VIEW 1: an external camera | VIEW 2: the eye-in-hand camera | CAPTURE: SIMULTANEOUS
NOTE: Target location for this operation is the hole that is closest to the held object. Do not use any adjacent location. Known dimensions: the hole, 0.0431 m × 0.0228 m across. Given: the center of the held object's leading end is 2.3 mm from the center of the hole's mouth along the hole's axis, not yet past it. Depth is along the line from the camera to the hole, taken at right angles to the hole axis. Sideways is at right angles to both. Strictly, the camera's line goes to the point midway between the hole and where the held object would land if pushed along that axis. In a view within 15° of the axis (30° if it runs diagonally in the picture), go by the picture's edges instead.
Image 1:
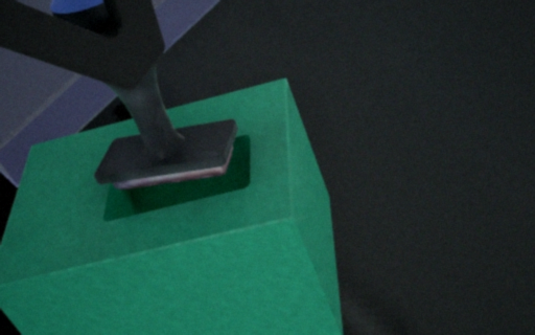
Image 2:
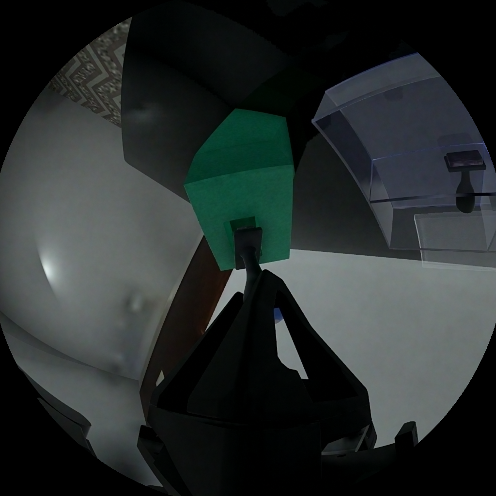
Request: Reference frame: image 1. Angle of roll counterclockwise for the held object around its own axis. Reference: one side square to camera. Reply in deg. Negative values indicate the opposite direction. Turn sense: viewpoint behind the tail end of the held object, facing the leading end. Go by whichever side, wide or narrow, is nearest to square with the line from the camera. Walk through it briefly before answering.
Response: Across its leading end, its midline runs from [122, 179] to [230, 163]
Square to the camera, that would run from [119, 196] to [229, 146]
So it's rolled about 29° clockwise
=> -29
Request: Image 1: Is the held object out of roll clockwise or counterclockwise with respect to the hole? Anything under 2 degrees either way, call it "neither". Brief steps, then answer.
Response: Across its leading end, its midline runs from [122, 179] to [230, 163]
Matched to the hole, that would run from [119, 185] to [232, 157]
So it's rolled about 9° clockwise
=> Clockwise
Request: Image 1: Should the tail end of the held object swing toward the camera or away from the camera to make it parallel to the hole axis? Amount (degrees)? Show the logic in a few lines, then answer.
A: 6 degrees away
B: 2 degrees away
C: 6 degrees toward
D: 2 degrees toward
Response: Leading end at [175, 171]
50 mm back along its center line: [103, 13]
If it were straight, that would be at [99, 23]
The difference has a component of 9.3 px away from the camera
At about 1.8 px/mm, that's 9.3 / 1.8 = 5.2 mm
Its tail end leans asin(5.2 / 50) = 6° that way, so its leading end points toward the camera
=> C
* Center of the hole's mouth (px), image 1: [177, 177]
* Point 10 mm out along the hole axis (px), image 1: [164, 151]
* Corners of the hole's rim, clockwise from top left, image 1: [112, 168], [250, 133], [250, 186], [102, 222]
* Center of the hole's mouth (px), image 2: [244, 241]
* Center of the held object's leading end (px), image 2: [245, 243]
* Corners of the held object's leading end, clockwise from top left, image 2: [236, 227], [254, 224], [252, 256], [237, 259]
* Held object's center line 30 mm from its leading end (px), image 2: [255, 278]
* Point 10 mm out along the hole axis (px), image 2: [246, 251]
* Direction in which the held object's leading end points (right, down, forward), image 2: [-0.23, -0.73, 0.65]
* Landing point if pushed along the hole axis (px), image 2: [245, 241]
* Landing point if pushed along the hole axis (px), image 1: [178, 177]
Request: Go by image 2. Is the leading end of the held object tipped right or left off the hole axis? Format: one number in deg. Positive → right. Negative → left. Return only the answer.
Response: -6
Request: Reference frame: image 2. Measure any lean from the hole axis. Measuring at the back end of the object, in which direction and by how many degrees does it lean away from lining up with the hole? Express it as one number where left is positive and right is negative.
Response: -6°
